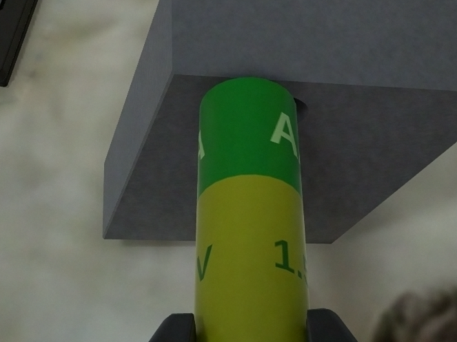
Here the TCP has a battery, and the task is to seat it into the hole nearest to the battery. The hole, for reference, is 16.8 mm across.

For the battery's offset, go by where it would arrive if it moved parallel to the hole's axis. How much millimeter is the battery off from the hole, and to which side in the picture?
1.1 mm to the left
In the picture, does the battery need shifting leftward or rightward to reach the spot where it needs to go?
It needs shifting rightward.
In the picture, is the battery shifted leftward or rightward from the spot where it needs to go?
It's shifted leftward.
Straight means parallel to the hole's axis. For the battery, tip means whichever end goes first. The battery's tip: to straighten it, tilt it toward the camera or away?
Toward, by 19°.
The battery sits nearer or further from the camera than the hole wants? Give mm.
Nearer, 12.9 mm.
